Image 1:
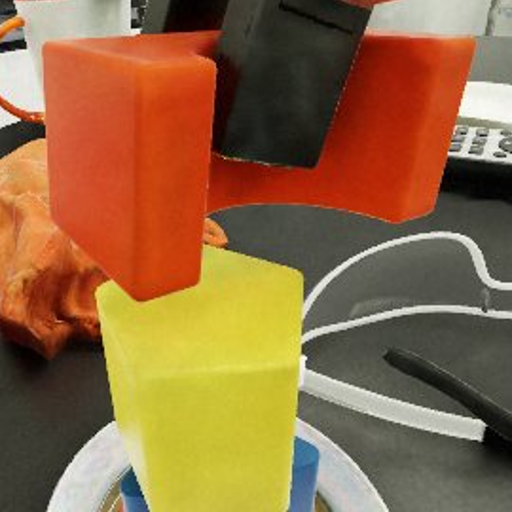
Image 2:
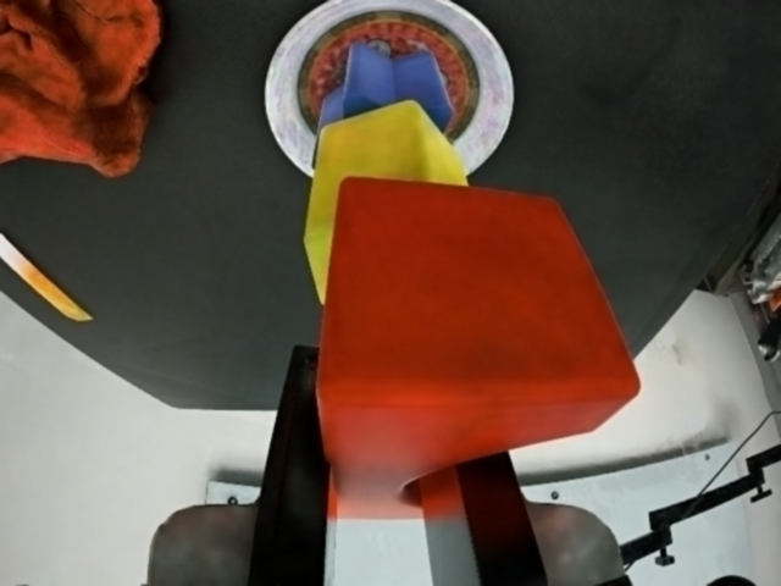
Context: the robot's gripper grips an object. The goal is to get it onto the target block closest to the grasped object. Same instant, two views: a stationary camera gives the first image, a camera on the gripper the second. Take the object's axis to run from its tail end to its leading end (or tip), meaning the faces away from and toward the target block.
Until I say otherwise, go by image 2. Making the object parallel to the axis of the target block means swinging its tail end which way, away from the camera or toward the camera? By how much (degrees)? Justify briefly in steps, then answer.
If it were straight, the object would be seen about 62° from end-on
It's seen about 54° from end-on
Its tail end leans 62 - 54 = 8° toward the camera, so its leading end points away from the camera
Final answer: Away, 8 deg

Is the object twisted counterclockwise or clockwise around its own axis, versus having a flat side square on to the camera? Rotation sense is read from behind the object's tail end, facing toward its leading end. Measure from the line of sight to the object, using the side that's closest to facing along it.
Clockwise

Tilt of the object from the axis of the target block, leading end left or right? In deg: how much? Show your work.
Leading end at (418, 325)
20 mm back along its center line: (427, 429)
If it were straight, that would be at (425, 435)
The difference has a component of 1.5 px right
At about 6.44 px/mm, that's 1.5 / 6.44 = 0.2 mm
Its tail end leans asin(0.2 / 20) = 1° that way, so its leading end points left
Final answer: Left, 1 deg

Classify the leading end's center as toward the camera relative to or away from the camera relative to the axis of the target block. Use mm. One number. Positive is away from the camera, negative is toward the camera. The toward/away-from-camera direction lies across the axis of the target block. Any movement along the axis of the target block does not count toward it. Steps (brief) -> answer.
Image 2: leading end at (418, 325), target block at (394, 274)
Image 1: leading end at (243, 218), target block at (202, 300)
Let g be the gap along the axis, d the offset away from image 2's camera, and s the offset to the right in image 2
s ≈ 4.3 mm
In image 2 it looks 9.2 mm out along the axis: 0.81 g + 0.59 d - 0.02 s = 9.2
In image 1 it looks 13.7 mm out along the axis: 0.79 g - 0.44 d - 0.43 s = 13.7
Solving: g = 16.1 mm, d = -6.4 mm
Final answer: -6.4
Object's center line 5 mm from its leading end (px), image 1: (246, 191)
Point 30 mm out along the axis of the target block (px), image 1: (195, 149)
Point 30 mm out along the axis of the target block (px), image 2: (398, 411)
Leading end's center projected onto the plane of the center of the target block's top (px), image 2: (414, 255)
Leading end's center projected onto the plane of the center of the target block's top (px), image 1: (243, 294)

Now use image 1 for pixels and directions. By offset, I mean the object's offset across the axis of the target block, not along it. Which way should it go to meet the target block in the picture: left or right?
Left

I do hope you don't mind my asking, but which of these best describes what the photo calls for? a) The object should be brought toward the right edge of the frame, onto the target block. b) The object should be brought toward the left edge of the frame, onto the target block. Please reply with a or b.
b
